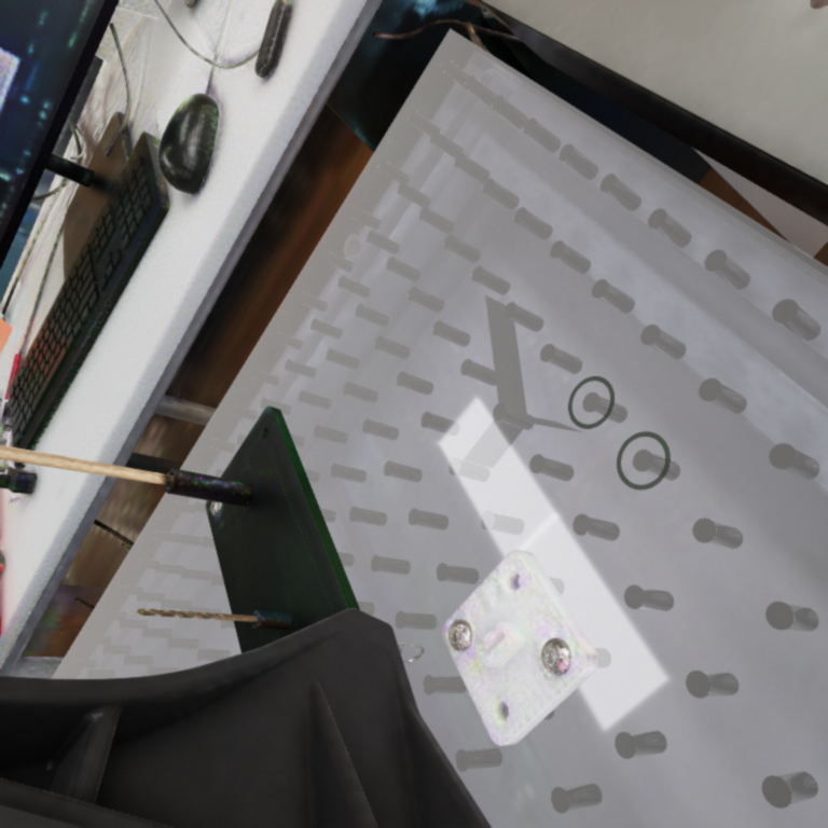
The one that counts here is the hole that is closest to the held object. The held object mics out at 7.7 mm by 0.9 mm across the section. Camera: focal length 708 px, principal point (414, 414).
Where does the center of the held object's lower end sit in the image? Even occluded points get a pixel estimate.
(421, 654)
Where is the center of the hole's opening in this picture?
(492, 644)
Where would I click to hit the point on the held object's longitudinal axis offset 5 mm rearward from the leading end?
(407, 653)
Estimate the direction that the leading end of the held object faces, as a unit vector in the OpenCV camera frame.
[0.68, 0.26, 0.68]
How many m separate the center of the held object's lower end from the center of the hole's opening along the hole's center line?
0.0285 m
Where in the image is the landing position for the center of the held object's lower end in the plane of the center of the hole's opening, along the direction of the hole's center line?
(498, 657)
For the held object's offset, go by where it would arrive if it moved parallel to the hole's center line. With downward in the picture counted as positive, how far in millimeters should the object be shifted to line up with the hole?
-3.2 mm
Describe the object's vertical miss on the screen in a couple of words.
Too far down
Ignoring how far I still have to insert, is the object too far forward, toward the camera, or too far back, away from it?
It's too far forward.
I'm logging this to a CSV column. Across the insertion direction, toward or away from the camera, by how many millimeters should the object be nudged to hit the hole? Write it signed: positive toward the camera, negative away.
-2.2
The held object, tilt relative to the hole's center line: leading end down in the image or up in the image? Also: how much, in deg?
0°
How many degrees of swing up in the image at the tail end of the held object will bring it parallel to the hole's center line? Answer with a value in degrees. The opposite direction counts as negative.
0
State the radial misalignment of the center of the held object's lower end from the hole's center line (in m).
0.0039
